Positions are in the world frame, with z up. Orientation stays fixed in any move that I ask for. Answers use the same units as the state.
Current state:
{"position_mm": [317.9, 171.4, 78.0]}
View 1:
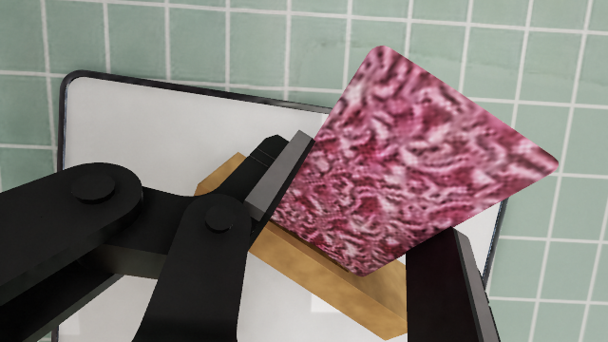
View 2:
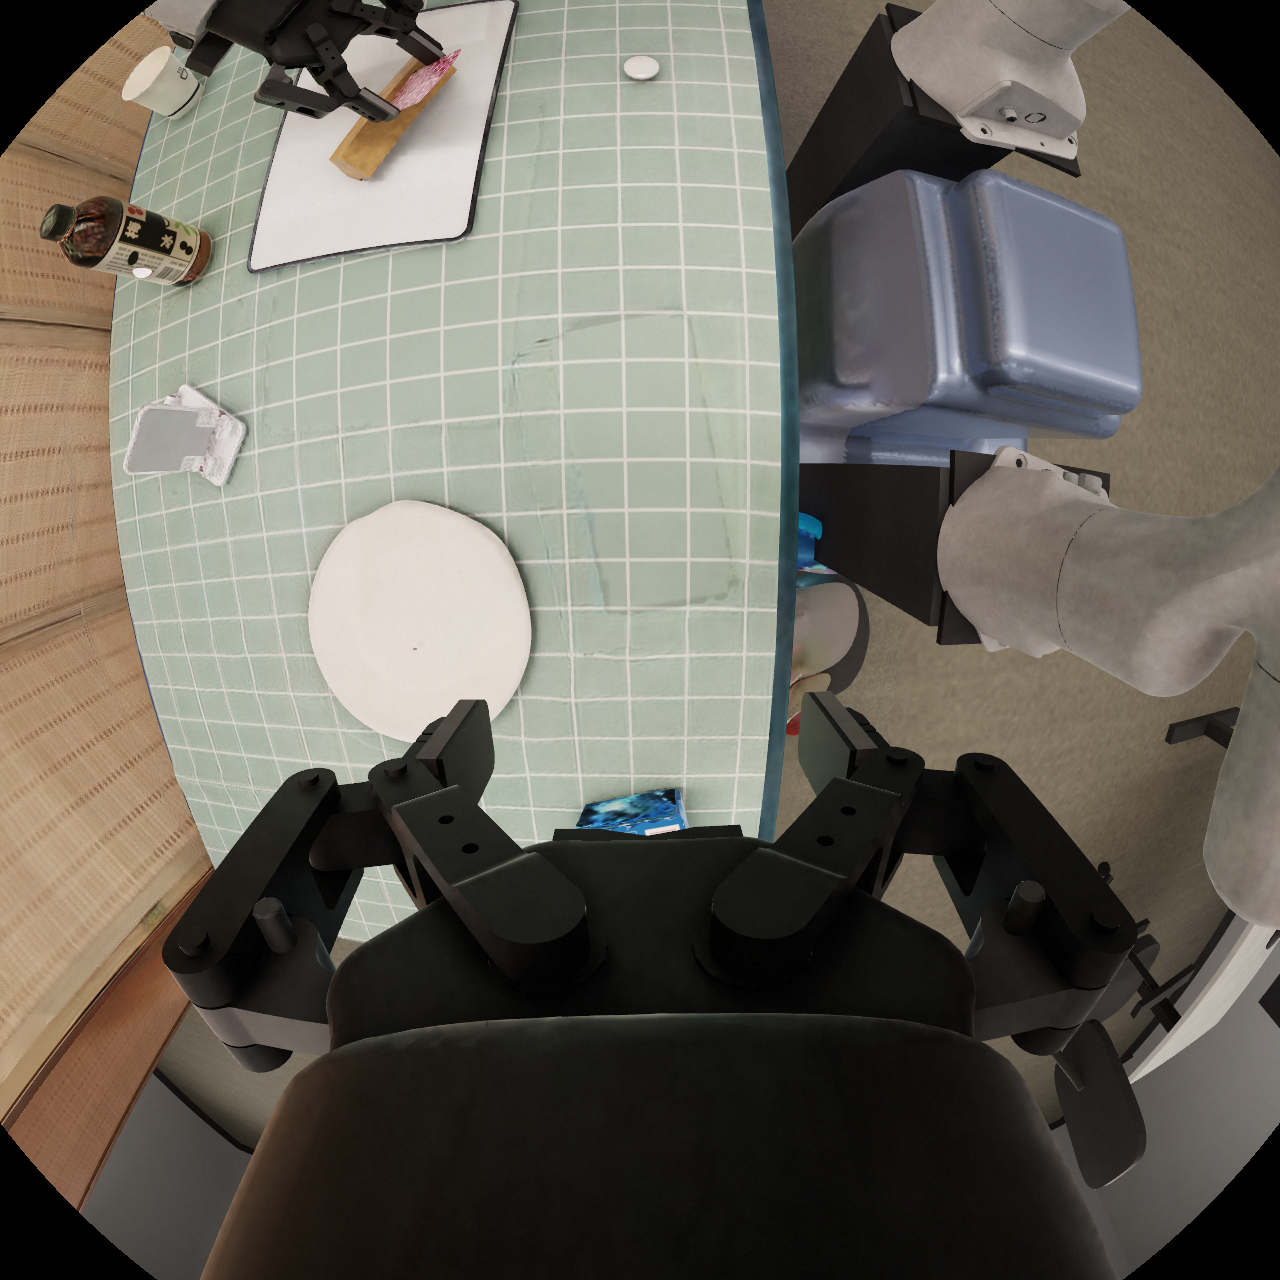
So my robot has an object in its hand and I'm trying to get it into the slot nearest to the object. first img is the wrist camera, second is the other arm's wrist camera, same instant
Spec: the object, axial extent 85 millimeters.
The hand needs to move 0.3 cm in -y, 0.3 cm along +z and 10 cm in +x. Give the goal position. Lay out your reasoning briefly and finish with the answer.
Now at [317.9, 171.4, 78.0]
Move by [100.0, -3.0, 3.0]
x: 317.9 + 100.0 = 417.9
y: 171.4 - 3.0 = 168.4
z: 78.0 + 3.0 = 81.0
Answer: [417.9, 168.4, 81.0]
